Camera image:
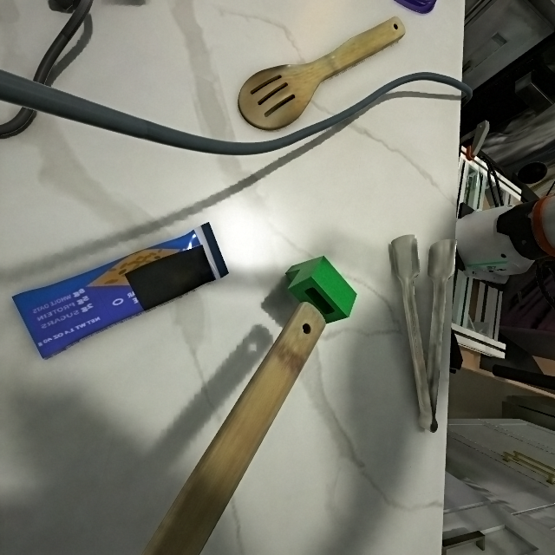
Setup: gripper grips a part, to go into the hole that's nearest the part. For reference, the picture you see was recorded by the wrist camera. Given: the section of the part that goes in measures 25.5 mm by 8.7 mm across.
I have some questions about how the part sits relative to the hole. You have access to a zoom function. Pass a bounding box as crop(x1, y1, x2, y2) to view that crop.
crop(250, 260, 420, 430)
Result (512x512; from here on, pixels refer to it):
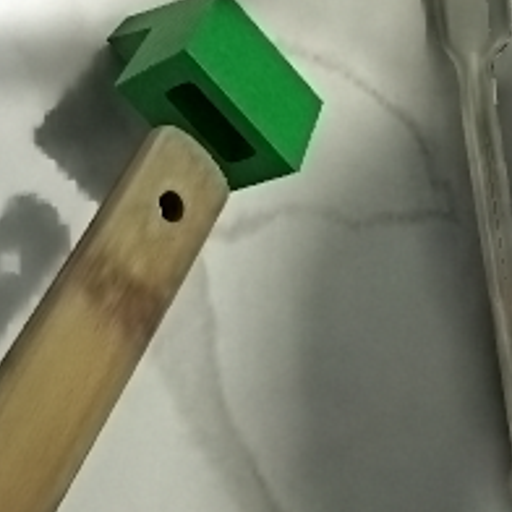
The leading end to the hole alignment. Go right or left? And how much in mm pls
Right, 0.6 mm
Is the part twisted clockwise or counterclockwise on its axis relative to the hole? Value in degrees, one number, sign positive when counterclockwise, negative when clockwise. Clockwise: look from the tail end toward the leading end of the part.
1.8
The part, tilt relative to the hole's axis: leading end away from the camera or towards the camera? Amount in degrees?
Towards, 5.4°
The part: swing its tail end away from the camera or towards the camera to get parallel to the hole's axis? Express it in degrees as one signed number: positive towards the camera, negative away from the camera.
5.4
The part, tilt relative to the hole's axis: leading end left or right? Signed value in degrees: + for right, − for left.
3.4
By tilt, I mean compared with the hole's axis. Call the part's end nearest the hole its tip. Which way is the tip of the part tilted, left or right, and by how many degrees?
Right, 3.4 degrees
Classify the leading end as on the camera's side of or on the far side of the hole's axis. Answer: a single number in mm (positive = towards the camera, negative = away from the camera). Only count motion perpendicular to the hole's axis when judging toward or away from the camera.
0.6
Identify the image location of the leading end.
(194, 149)
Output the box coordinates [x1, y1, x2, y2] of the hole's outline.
[161, 79, 259, 164]
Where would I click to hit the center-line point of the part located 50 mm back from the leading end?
(93, 318)
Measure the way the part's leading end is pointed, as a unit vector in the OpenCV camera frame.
[0.51, -0.63, 0.58]
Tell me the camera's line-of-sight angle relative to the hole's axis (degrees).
48.0°
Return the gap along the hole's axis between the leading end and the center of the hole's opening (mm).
10.8 mm
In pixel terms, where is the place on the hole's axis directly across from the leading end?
(196, 152)
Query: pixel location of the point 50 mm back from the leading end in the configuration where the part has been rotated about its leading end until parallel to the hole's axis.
(110, 318)
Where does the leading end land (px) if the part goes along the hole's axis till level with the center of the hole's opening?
(208, 121)
